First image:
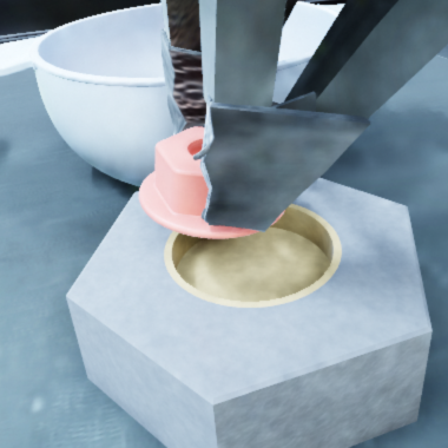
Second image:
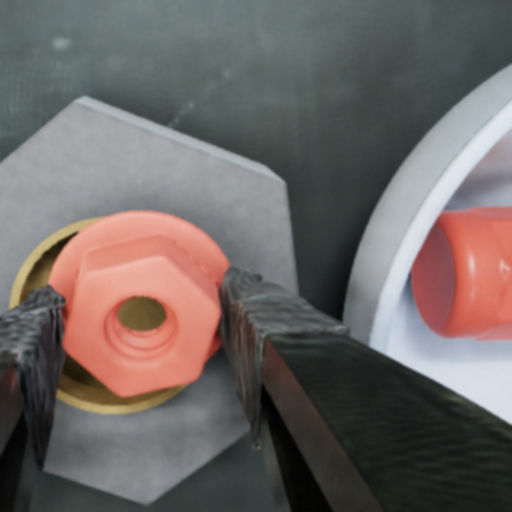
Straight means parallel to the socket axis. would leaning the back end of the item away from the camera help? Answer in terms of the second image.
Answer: no
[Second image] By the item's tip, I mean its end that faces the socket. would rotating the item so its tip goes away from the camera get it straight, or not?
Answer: yes
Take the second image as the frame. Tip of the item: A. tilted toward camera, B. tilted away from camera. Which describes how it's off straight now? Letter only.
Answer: A
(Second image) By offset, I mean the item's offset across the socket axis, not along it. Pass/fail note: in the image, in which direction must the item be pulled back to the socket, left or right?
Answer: Left
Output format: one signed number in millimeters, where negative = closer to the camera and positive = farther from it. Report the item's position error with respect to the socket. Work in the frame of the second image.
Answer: -8.1
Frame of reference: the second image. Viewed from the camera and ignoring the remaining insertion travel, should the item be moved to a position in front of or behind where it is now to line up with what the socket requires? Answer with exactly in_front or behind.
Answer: behind
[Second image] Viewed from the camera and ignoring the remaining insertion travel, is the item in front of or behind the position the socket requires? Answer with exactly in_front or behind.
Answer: in_front
